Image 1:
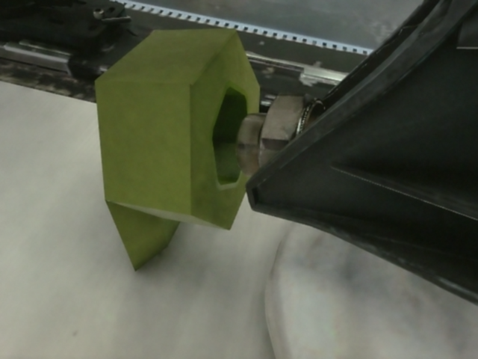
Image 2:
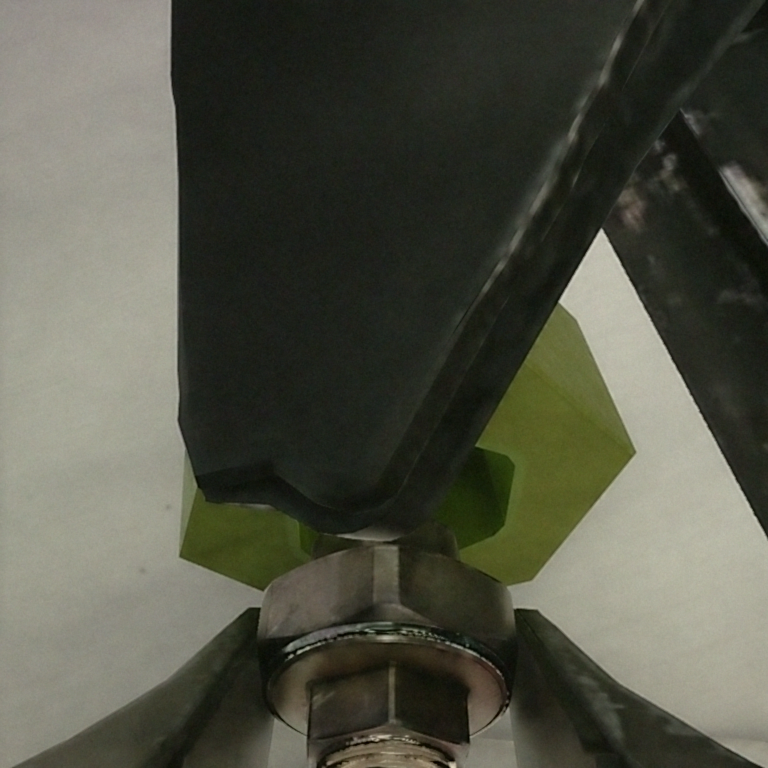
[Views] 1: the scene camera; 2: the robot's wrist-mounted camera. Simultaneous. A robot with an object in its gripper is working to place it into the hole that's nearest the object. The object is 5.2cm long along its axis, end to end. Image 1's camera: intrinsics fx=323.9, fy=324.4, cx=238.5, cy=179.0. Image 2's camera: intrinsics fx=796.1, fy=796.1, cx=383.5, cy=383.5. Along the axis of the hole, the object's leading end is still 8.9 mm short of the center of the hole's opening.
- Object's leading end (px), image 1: [249, 143]
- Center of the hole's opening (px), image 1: [233, 138]
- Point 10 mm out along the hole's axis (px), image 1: [254, 140]
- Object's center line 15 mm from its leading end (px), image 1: [282, 146]
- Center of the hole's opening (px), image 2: [404, 508]
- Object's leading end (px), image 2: [387, 550]
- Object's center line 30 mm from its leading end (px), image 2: [386, 710]
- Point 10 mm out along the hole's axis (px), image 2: [412, 553]
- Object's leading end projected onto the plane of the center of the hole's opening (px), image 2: [381, 509]
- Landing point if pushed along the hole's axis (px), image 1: [229, 141]
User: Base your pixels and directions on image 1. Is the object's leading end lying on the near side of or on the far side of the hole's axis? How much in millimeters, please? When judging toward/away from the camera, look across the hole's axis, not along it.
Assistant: Near side, 4 mm
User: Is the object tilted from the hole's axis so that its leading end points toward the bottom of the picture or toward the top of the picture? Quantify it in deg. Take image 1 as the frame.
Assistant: 0 degrees
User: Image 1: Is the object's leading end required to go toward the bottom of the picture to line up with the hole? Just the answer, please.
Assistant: No
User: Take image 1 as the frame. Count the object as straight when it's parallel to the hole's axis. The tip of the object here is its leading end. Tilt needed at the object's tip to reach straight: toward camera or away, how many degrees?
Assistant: Toward, 9°
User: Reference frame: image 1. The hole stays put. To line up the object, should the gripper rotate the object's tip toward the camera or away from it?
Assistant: Rotate the tip 9° toward the camera.
